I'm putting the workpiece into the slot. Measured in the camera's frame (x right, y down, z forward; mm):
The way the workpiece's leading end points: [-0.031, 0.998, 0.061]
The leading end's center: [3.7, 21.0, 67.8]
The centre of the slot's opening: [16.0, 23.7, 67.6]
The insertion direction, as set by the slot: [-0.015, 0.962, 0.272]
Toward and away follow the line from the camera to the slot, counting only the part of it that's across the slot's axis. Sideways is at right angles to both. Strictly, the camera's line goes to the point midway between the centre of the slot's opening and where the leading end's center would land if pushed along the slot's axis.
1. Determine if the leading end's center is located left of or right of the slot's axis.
left
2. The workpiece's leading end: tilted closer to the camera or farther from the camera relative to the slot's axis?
closer
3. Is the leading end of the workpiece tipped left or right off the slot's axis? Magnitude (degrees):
right, 1 degree
